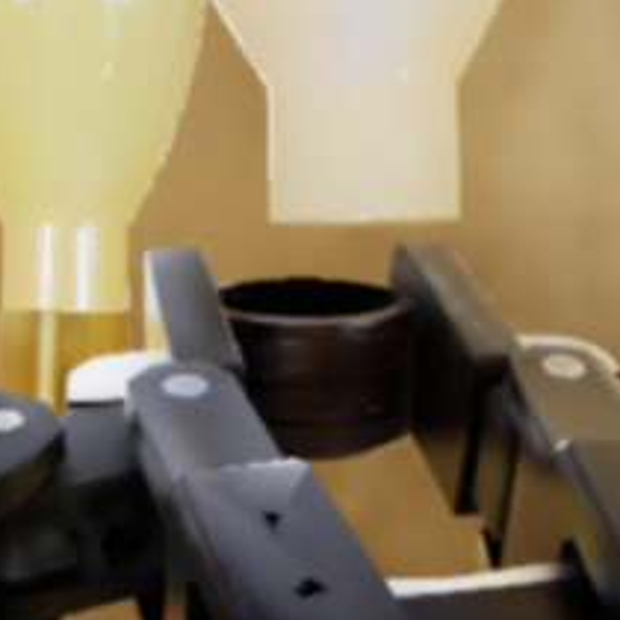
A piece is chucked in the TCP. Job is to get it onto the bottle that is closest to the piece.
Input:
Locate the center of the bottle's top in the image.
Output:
(365, 220)
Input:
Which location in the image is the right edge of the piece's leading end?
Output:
(416, 297)
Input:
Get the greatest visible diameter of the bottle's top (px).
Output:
188 px
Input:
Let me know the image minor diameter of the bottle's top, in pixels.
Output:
12 px
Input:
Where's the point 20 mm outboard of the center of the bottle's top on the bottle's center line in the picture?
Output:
(365, 373)
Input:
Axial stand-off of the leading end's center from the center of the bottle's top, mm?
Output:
9.9 mm
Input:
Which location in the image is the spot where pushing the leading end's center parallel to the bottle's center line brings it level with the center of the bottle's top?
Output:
(304, 222)
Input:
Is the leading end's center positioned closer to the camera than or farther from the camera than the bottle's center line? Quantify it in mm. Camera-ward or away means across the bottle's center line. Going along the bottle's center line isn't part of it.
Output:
Unclear from this view: probably between 9.0 mm closer and 15.0 mm farther. I'd look again from closer, or from another side.
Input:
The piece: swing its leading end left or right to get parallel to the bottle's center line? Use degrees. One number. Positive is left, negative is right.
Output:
1
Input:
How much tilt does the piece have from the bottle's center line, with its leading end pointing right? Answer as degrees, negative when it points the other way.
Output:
1
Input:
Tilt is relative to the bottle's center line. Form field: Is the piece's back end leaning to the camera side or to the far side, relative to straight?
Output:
The back end leans 12° to the far side.
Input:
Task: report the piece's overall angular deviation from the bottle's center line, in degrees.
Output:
12°
